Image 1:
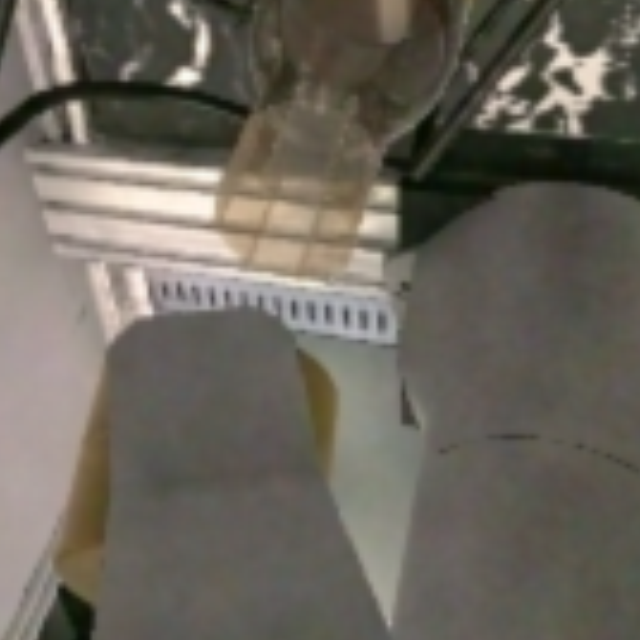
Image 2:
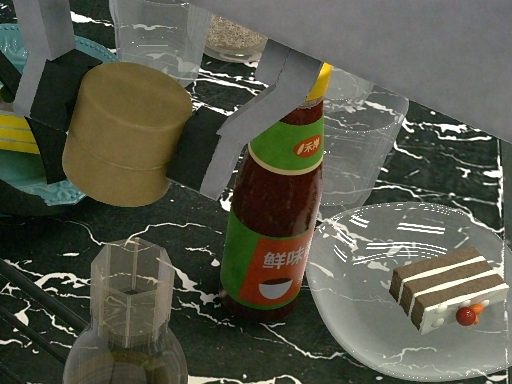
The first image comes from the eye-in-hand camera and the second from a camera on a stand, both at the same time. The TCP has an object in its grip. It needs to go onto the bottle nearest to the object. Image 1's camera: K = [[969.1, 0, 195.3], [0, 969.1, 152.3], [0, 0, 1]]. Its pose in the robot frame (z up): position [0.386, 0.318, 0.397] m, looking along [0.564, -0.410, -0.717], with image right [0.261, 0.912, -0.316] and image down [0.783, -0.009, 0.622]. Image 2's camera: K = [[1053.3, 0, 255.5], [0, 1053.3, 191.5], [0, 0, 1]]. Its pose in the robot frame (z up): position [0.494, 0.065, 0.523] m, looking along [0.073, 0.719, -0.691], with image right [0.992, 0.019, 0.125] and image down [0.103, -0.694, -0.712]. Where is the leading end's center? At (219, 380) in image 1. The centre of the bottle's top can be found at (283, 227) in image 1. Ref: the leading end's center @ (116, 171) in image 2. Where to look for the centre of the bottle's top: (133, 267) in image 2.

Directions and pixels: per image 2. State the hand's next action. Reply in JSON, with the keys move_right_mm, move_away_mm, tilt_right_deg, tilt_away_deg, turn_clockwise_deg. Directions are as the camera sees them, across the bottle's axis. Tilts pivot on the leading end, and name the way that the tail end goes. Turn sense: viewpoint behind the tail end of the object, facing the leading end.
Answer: {"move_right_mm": 6.1, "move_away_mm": -2.8, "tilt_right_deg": -10, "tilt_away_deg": -5, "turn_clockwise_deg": 0}
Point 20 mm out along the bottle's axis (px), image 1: (247, 323)
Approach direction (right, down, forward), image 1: [0.32, -0.62, 0.72]
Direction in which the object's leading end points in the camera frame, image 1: [0.17, -0.74, 0.65]
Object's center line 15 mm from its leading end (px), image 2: (128, 127)
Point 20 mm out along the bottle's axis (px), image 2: (136, 219)
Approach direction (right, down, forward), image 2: [-0.12, 0.71, 0.69]
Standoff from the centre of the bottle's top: 35.1 mm
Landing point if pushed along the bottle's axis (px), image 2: (112, 259)
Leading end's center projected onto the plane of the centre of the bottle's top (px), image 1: (289, 196)
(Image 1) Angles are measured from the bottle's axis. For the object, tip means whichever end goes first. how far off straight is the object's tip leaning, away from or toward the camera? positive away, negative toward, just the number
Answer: -6°
